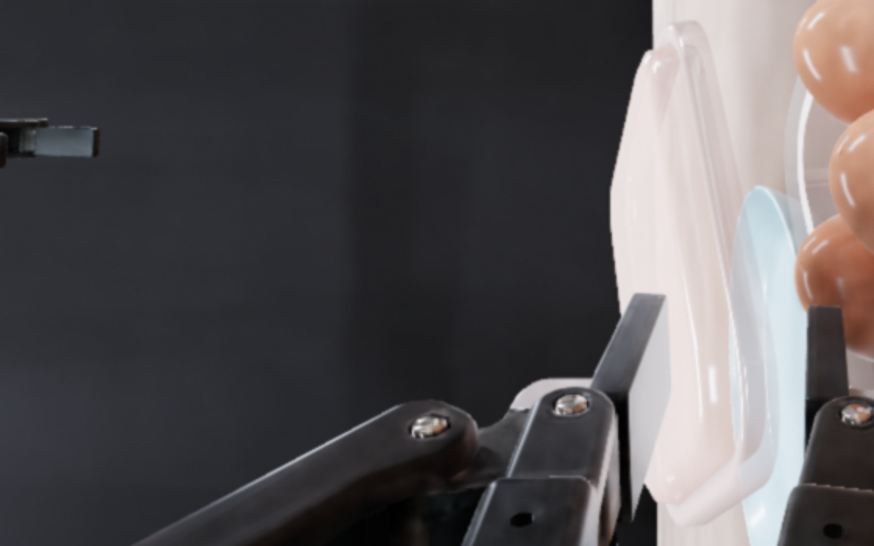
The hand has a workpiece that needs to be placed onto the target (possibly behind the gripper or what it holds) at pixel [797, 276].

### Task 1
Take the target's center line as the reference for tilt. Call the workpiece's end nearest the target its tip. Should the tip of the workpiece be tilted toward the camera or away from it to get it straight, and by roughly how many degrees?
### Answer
Toward the camera, 6°
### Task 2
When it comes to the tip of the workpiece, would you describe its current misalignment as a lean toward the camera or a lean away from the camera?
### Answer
Away
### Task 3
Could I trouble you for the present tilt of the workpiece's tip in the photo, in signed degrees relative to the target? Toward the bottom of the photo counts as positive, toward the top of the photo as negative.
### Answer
-3°
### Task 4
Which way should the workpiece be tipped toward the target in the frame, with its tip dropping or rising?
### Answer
dropping
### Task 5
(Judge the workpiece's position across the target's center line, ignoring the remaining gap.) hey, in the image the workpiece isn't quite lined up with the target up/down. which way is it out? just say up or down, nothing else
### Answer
up
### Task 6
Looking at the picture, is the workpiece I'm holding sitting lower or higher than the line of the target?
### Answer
higher
